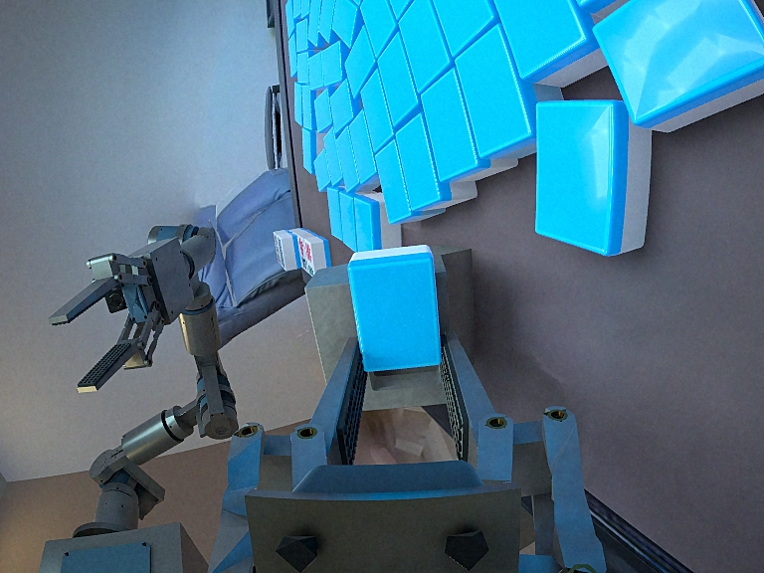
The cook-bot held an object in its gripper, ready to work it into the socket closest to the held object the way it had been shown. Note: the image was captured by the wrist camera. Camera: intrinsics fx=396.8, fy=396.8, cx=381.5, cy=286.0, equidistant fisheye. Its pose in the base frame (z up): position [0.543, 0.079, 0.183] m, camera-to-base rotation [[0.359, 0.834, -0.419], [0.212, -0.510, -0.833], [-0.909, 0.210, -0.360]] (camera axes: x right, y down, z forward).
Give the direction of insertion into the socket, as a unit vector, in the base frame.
[-0.64, -0.61, -0.46]
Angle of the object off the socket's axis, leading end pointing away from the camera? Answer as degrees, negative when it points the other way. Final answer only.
2
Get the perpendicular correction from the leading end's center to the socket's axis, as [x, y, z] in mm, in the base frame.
[18.4, -19.3, -0.1]
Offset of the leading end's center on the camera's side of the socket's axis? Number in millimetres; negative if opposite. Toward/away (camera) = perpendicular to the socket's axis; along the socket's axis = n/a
26.5
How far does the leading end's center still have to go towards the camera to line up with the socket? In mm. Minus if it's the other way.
-26.5
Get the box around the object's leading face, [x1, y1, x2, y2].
[351, 243, 437, 350]
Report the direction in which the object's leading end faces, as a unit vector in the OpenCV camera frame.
[0.03, -0.29, 0.96]
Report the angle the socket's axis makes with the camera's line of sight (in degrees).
27°
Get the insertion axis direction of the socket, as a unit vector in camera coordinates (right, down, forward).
[0.06, -0.32, 0.95]
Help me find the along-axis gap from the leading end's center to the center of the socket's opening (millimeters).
2.4 mm
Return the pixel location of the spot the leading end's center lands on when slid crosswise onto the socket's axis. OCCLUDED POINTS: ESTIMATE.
[400, 348]
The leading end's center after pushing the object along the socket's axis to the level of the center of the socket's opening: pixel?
[396, 297]
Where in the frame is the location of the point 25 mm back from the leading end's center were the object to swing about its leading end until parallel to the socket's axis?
[395, 320]
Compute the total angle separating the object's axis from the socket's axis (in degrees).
2°
